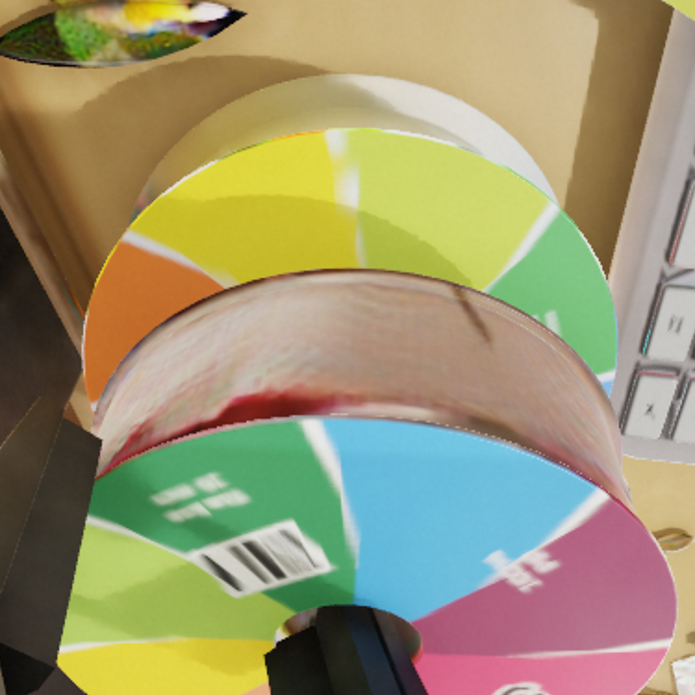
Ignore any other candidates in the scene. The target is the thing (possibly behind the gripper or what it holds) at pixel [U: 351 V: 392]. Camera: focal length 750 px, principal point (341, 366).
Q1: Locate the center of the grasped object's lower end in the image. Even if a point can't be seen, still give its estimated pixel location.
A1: (353, 487)
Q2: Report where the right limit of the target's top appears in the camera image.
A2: (615, 379)
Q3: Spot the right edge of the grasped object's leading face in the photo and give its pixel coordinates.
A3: (616, 487)
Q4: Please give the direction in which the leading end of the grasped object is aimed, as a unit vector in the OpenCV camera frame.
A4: [0.04, -0.64, 0.77]
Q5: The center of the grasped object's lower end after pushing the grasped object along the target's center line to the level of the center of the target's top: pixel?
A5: (350, 423)
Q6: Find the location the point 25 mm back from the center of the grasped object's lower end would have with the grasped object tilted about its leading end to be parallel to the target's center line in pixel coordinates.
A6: (357, 574)
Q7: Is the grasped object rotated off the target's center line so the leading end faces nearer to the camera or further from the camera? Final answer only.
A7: Nearer
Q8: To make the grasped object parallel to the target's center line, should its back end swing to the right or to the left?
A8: Right
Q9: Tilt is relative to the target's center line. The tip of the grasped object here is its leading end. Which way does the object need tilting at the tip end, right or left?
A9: Left
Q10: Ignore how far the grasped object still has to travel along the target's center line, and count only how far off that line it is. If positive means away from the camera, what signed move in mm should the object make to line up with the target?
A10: -10.0 mm
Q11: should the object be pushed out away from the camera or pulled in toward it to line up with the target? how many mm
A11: pulled in toward the camera, 10.0 mm
